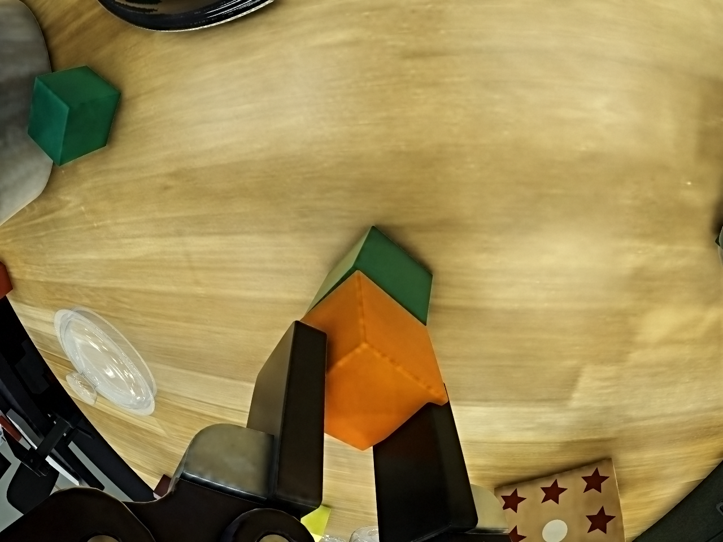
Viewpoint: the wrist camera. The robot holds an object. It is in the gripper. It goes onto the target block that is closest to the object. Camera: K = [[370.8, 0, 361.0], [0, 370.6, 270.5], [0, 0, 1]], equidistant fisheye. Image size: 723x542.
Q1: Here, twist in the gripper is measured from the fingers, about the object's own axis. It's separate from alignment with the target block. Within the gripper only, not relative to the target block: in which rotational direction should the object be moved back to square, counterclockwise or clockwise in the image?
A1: Counterclockwise
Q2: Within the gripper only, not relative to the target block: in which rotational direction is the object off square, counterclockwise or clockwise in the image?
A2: Clockwise
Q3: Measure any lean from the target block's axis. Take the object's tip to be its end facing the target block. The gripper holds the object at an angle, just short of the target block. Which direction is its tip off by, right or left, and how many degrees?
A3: Left, 16 degrees
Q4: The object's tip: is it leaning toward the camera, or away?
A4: away
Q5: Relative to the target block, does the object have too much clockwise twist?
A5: Yes.
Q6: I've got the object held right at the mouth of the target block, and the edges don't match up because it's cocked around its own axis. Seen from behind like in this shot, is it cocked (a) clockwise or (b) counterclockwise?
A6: a
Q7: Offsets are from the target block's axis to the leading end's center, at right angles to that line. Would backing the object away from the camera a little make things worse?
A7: No
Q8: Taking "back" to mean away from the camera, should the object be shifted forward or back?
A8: back
